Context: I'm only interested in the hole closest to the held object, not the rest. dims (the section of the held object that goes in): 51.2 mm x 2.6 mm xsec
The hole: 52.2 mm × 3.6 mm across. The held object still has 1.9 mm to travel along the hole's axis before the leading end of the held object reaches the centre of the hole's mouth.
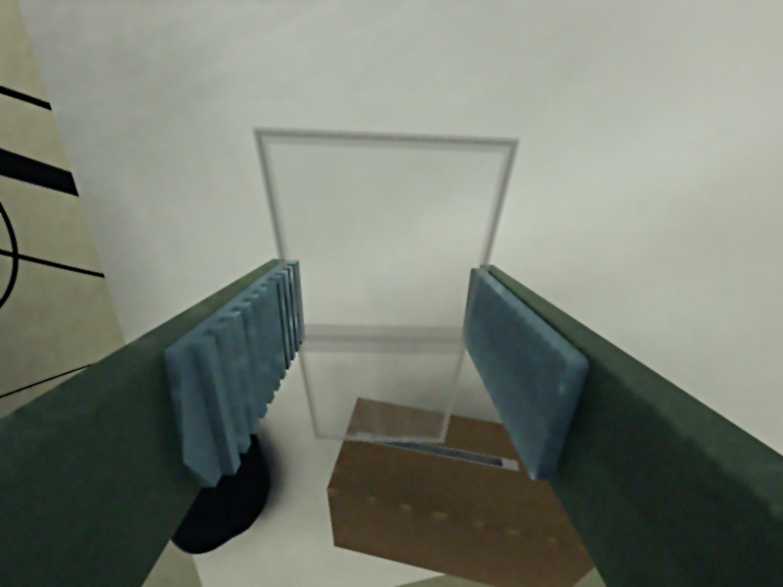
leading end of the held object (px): (379, 440)
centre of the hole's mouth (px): (434, 449)
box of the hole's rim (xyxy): [370, 436, 502, 465]
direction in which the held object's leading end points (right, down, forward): [-0.04, 0.83, 0.56]
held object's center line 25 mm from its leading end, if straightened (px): (381, 398)
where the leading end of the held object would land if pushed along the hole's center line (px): (379, 442)
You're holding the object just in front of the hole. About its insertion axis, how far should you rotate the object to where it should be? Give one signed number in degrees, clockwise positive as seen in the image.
+10°
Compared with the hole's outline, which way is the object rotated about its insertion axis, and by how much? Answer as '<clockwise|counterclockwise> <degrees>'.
counterclockwise 10
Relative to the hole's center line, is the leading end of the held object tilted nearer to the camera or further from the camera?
further
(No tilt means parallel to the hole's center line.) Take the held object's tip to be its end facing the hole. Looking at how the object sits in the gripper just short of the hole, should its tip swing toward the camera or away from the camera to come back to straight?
Its tip should swing 2° toward the camera.
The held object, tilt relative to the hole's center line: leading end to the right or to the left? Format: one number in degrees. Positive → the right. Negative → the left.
0
